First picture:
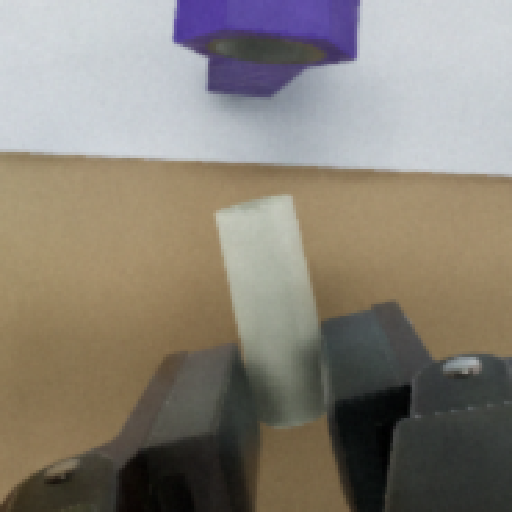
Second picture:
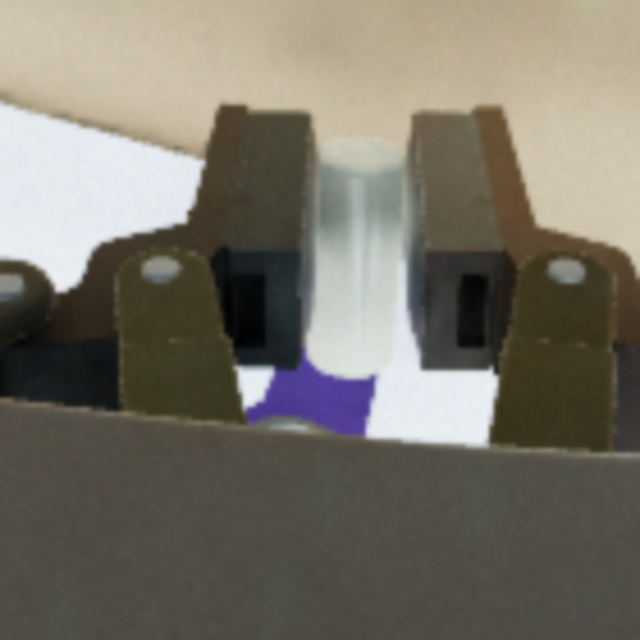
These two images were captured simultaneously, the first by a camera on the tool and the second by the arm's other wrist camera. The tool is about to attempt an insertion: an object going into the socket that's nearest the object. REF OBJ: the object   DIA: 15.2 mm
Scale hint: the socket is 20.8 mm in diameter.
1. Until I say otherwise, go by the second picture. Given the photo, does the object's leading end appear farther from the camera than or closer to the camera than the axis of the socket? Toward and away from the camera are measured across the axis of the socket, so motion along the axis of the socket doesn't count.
Closer
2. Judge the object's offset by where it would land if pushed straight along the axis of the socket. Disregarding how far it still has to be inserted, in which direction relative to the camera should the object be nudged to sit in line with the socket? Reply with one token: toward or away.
away
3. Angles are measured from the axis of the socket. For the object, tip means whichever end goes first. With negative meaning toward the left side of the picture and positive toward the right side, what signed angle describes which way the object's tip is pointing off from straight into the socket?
+17.5°
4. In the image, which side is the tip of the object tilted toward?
Right
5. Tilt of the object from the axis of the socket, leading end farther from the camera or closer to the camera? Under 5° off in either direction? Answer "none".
none
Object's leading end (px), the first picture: (253, 204)
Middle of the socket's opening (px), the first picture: (265, 51)
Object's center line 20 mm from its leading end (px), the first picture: (275, 309)
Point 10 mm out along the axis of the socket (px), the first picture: (262, 99)
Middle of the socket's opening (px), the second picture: (300, 462)
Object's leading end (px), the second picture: (350, 354)
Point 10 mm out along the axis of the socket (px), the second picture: (315, 427)
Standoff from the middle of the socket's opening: 31 mm
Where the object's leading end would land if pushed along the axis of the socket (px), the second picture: (299, 469)
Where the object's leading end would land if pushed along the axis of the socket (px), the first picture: (265, 49)
